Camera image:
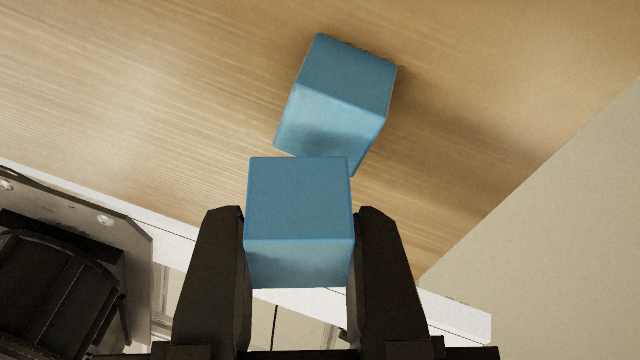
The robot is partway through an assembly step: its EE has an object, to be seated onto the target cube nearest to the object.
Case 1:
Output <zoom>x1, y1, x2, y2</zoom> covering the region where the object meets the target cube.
<zoom>170, 40, 470, 340</zoom>
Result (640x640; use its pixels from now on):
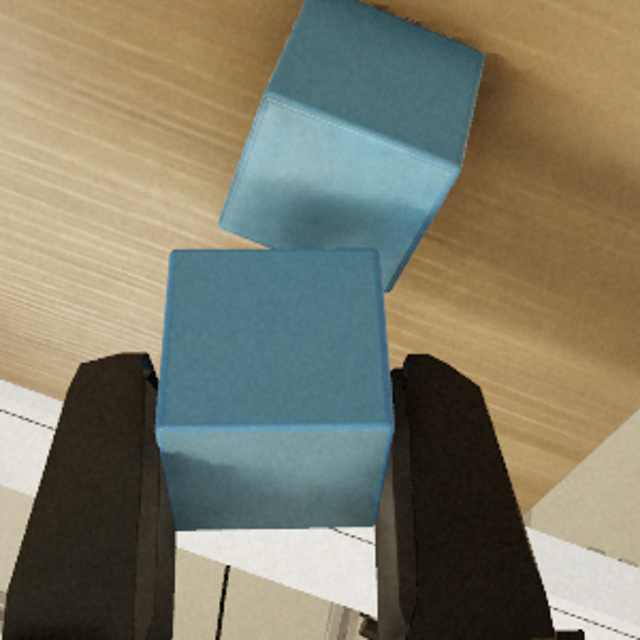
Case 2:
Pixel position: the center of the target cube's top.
(329,203)
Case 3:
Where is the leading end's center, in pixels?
(275,308)
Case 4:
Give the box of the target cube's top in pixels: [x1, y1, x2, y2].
[213, 90, 464, 298]
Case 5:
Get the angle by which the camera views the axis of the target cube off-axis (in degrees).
45
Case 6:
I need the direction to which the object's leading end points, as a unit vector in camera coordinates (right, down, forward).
[-0.03, -0.79, 0.62]
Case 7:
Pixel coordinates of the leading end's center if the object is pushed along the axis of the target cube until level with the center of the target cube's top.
(298,240)
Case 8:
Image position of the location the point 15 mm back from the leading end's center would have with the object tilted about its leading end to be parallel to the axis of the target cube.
(247,390)
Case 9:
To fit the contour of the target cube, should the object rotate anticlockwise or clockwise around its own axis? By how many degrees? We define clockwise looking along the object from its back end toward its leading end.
15 deg clockwise
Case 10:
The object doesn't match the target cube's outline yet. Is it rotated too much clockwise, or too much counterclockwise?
It's rotated too much counterclockwise.
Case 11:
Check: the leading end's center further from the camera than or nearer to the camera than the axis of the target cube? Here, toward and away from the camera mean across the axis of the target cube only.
Further
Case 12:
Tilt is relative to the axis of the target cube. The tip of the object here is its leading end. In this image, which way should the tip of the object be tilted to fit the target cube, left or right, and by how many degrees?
Right, 15 degrees
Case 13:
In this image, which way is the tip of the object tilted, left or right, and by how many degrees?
Left, 15 degrees
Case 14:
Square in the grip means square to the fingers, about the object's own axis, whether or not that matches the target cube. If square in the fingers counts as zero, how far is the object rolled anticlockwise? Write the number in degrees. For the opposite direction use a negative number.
0
